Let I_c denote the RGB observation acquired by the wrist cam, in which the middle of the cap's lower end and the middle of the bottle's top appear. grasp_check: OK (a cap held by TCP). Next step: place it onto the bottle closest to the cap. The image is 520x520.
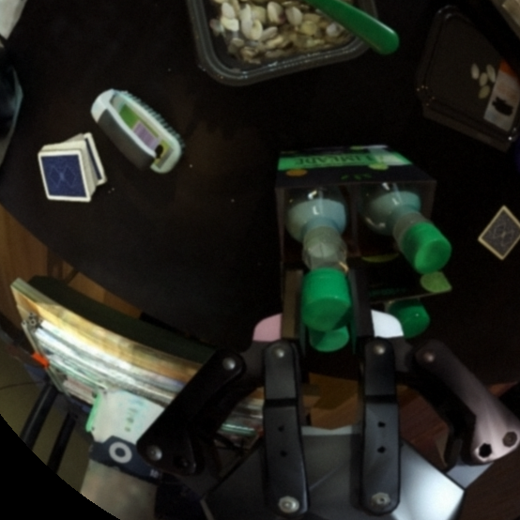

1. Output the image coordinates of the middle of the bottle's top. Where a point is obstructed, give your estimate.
(329, 274)

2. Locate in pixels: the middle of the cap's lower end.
(324, 286)

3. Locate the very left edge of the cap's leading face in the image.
(300, 290)

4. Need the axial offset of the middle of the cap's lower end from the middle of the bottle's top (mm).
10.4

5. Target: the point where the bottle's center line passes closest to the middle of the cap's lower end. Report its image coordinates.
(332, 286)

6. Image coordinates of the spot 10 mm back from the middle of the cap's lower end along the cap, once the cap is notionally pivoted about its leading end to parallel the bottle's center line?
(327, 300)

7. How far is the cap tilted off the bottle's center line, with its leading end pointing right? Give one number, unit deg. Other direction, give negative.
+5

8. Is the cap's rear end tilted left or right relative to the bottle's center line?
Left

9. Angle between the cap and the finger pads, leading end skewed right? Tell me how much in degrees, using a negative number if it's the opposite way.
-1

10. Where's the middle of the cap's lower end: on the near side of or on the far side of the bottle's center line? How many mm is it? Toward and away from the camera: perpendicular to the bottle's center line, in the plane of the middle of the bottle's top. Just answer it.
0.9 mm to the near side
